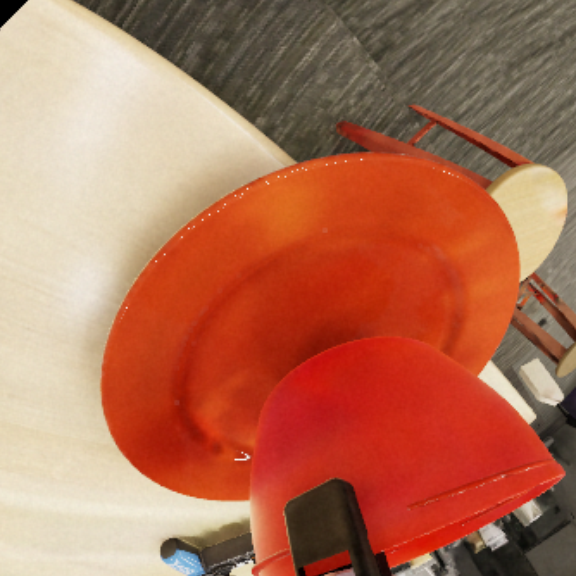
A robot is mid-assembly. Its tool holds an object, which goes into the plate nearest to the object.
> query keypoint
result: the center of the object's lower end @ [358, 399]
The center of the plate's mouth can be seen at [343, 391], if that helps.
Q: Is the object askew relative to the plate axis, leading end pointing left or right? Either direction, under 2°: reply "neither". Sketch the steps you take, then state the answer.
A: Leading end at [358, 399]
50 mm back along its center line: [394, 487]
If it were straight, that would be at [408, 480]
The difference has a component of 15.8 px left
At about 2.19 px/mm, that's 15.8 / 2.19 = 7.2 mm
Its tail end leans asin(7.2 / 50) = 8° that way, so its leading end points right
Answer: Right
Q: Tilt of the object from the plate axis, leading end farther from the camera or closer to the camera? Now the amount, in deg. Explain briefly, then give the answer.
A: If it were straight, the object would be seen about 60° from end-on
It's seen about 61° from end-on
Its tail end leans 61 - 60 = 1° farther from the camera, so its leading end points closer to the camera
Answer: 1° closer
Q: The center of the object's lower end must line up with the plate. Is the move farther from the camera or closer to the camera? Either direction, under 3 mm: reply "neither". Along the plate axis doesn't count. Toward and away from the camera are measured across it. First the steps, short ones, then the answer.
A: Leading end at [358, 399], plate at [343, 391]
Gap along the axis ≈ 16.6 mm
Pushed straight in, it lands at [345, 376]
Its miss has a component of 12.3 px closer to the camera
Scale that way ≈ 0.98 px/mm
Offset = 12.3 / 0.98 = 12.6 mm
Answer: Farther
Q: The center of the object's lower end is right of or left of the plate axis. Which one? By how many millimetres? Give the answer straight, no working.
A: 5.1 mm right
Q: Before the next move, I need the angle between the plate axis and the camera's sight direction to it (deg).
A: 58
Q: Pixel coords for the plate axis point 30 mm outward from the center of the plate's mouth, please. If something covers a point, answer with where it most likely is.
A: [367, 433]
